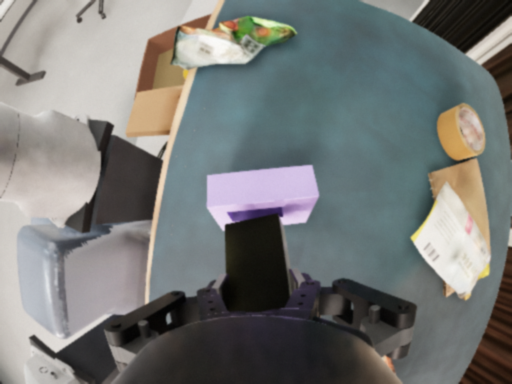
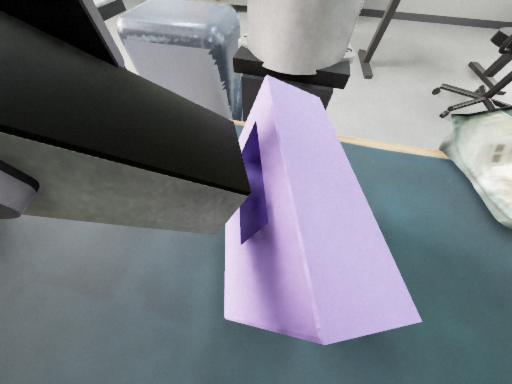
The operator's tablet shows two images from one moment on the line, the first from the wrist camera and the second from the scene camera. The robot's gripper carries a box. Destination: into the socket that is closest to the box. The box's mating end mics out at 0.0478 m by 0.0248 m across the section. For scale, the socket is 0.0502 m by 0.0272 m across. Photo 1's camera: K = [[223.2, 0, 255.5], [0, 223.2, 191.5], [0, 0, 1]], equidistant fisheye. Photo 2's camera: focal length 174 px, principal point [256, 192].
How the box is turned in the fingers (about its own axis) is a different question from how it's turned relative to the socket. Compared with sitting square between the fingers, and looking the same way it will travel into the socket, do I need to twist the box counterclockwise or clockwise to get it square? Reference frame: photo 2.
clockwise
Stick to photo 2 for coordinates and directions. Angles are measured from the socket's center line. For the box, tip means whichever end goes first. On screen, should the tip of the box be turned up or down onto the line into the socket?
up
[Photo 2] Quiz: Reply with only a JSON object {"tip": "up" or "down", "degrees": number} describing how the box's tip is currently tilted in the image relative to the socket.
{"tip": "down", "degrees": 7.1}
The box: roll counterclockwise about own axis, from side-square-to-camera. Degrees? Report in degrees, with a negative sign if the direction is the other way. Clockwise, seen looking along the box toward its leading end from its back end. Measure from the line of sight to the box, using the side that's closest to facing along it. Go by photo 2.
-35.6
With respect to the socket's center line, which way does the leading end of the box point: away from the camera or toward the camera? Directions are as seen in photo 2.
Away
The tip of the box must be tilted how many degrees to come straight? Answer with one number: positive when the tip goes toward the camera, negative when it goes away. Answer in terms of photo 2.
+8.0°
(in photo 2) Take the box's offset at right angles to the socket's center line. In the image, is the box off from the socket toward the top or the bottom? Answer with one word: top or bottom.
top
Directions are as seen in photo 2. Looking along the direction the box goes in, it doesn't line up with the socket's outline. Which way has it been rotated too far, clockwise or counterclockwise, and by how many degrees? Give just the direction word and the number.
counterclockwise 13.8
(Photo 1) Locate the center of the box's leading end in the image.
[255, 225]
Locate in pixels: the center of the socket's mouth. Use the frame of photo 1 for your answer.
[256, 214]
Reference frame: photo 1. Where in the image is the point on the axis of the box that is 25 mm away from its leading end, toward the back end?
[257, 251]
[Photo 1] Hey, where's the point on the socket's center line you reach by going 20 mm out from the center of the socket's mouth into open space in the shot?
[258, 236]
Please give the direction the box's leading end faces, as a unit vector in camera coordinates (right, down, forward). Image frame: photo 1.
[-0.07, -0.80, 0.59]
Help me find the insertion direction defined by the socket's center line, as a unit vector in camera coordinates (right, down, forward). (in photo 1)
[-0.09, -0.90, 0.43]
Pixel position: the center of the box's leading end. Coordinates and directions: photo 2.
[227, 171]
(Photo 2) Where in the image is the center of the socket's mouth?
[248, 180]
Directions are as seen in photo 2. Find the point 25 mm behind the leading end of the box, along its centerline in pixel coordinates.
[163, 151]
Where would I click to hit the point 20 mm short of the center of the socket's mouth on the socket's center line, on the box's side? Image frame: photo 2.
[202, 172]
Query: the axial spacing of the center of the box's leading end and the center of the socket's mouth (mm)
10 mm
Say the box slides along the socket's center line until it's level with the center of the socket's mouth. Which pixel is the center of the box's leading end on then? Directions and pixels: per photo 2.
[248, 175]
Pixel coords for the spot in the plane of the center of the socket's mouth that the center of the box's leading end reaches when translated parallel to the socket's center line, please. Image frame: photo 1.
[254, 214]
